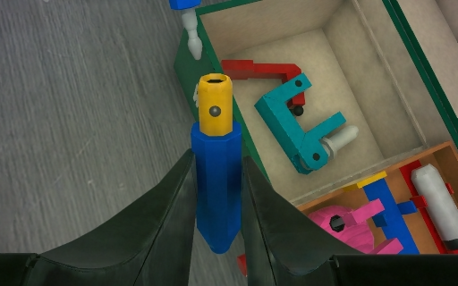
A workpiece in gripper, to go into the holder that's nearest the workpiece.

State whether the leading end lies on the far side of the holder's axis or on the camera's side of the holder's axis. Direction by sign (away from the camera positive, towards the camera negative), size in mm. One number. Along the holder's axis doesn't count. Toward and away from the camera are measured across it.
4
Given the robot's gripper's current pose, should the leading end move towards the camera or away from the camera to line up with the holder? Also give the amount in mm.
4 mm towards
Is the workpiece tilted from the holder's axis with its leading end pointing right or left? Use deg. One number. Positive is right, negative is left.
8
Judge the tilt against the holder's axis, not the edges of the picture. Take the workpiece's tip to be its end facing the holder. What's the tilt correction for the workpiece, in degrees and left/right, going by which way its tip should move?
8° left
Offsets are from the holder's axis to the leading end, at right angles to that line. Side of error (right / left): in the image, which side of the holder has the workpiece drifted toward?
Left
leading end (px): [198, 59]
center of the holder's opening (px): [215, 78]
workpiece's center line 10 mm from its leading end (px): [191, 28]
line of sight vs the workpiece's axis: 72°
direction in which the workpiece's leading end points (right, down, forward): [0.17, 0.85, 0.50]
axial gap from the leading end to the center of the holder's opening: 5 mm
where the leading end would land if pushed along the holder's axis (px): [199, 75]
